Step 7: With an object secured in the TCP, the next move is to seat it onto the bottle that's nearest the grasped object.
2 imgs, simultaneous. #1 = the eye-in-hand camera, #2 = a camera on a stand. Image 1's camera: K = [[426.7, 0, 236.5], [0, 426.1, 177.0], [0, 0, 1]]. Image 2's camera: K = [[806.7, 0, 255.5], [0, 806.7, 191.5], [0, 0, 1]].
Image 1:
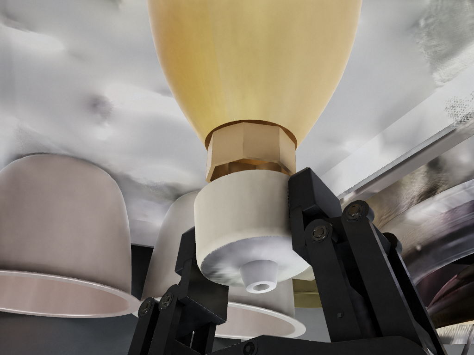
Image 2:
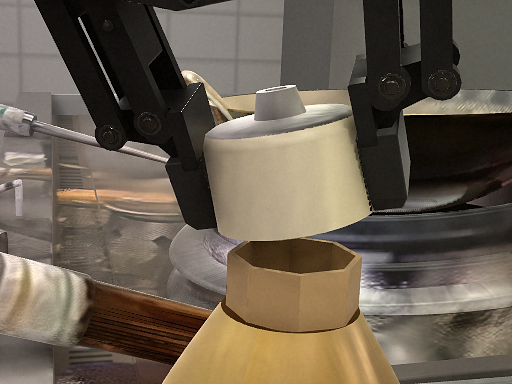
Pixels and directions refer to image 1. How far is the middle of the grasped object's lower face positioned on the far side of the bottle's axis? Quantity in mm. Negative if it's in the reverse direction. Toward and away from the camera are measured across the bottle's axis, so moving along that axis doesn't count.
-0.1

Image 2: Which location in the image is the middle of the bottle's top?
(295, 254)

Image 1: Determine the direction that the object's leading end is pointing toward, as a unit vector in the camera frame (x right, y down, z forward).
[-0.09, -0.80, 0.60]

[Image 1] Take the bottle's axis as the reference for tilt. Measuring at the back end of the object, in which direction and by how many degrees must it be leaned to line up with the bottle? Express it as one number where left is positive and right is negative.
+7°

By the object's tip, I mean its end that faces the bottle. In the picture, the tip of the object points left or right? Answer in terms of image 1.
left

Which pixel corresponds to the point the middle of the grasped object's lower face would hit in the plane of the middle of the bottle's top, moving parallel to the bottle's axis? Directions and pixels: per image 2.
(295, 254)

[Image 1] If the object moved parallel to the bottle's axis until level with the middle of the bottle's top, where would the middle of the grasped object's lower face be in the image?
(249, 178)

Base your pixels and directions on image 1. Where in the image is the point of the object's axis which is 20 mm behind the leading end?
(255, 254)

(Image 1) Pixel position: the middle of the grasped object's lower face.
(248, 200)

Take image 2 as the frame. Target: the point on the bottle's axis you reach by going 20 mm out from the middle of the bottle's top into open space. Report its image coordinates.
(299, 170)

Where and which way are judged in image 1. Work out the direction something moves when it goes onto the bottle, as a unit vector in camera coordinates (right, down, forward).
[0.03, -0.89, 0.45]

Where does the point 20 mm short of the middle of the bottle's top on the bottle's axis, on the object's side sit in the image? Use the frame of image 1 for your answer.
(249, 233)

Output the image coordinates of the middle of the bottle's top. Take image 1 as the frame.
(250, 178)

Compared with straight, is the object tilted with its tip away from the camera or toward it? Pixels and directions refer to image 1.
It's tilted with its tip away from the camera.

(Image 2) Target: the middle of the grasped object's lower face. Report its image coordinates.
(297, 220)

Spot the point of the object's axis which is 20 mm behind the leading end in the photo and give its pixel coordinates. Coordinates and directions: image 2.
(283, 136)

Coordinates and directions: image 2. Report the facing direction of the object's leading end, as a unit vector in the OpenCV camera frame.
[0.17, 0.96, 0.23]
